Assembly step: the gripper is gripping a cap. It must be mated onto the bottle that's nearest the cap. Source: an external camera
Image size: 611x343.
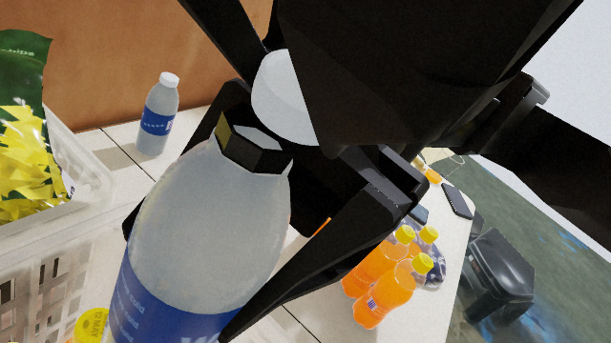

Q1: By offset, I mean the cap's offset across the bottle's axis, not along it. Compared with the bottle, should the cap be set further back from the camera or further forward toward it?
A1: Further forward
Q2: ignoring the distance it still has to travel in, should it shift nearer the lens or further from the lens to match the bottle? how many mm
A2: nearer the lens, 8.2 mm
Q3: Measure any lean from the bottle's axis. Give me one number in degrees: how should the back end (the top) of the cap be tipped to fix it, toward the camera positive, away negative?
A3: -12.0°
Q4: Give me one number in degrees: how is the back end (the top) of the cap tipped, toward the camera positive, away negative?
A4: +12.0°
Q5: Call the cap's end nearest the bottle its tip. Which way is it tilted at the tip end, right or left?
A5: right
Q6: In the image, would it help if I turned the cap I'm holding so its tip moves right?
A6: No
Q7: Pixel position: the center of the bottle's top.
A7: x=264, y=126
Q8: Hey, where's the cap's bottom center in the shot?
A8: x=298, y=109
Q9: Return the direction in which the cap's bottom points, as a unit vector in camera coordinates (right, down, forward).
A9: [-0.35, 0.61, 0.71]
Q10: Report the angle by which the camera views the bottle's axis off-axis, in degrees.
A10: 60.3°
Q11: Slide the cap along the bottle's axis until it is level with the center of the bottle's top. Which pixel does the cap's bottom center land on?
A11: x=289, y=125
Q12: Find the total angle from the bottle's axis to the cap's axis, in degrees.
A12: 12.7°
